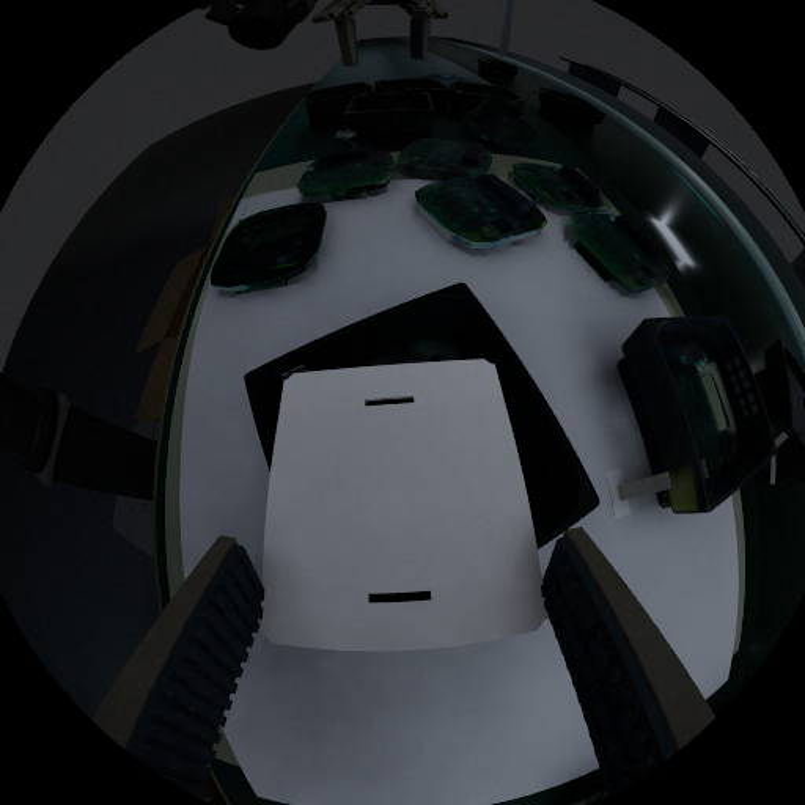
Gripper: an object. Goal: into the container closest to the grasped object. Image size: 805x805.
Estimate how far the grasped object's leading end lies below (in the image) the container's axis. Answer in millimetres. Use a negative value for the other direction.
15
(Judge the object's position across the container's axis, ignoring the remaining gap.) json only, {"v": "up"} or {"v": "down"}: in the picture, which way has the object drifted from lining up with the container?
{"v": "down"}
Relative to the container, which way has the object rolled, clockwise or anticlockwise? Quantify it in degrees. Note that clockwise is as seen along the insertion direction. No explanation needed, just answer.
clockwise, 21.6 degrees
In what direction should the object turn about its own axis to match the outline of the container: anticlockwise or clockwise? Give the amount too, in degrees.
anticlockwise, 21.6 degrees
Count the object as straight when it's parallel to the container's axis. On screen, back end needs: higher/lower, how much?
Lower, 13.2°
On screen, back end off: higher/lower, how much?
Higher, 13.2°
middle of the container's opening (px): (413, 440)
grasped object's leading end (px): (393, 491)
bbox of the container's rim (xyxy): [248, 286, 595, 633]
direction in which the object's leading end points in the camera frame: [0.04, 0.55, 0.84]
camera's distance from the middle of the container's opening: 8.8 cm
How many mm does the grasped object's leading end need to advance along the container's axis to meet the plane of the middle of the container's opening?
Can't tell exactly when looking along the axis: roughly 3 to 14 mm. A side view would help.
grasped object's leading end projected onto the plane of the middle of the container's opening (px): (395, 493)
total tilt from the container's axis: 13.3 degrees
